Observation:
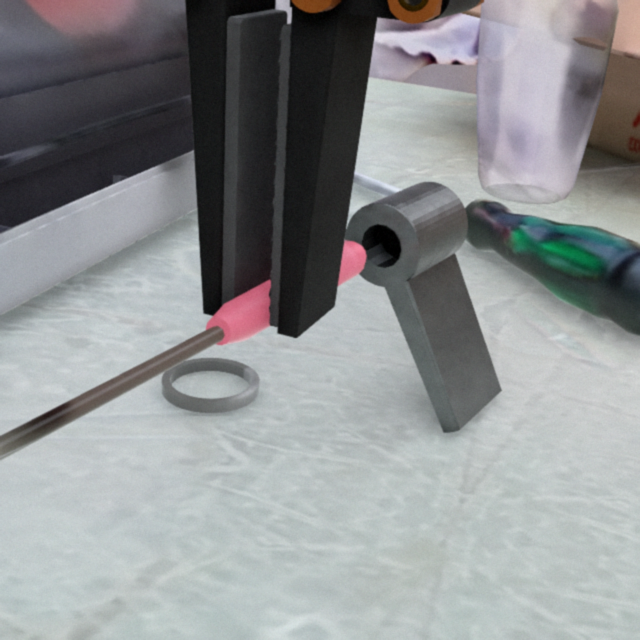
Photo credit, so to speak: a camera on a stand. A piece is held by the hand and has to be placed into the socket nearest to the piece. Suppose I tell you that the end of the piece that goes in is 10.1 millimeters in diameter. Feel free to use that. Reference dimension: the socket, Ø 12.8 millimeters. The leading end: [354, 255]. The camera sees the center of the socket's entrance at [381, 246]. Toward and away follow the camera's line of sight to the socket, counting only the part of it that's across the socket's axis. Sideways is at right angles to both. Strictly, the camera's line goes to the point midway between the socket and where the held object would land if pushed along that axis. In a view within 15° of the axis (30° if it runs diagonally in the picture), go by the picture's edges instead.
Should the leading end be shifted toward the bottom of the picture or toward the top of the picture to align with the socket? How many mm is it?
Down, 1.1 mm
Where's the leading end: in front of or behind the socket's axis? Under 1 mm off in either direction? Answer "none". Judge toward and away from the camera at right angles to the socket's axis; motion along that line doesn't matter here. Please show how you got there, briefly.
Leading end at [354, 255], socket at [381, 246]
Gap along the axis ≈ 15.8 mm
Pushed straight in, it lands at [383, 240]
Its miss has a component of 4.1 px toward the viewer
Scale that way ≈ 2.97 px/mm
Offset = 4.1 / 2.97 = 1.4 mm
Answer: In front
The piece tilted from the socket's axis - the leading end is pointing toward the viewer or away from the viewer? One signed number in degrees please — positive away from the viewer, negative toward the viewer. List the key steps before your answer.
Leading end at [354, 255]
50 mm back along its center line: [264, 302]
If it were straight, that would be at [243, 310]
The difference has a component of 21.4 px toward the viewer
At about 3.3 px/mm, that's 21.4 / 3.3 = 6.5 mm
Its back end leans asin(6.5 / 50) = 7° that way, so its leading end points away from the viewer
Answer: +7
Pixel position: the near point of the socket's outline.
[398, 237]
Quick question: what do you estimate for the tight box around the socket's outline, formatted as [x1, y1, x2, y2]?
[362, 224, 400, 267]
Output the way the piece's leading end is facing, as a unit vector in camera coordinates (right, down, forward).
[0.44, -0.27, 0.86]
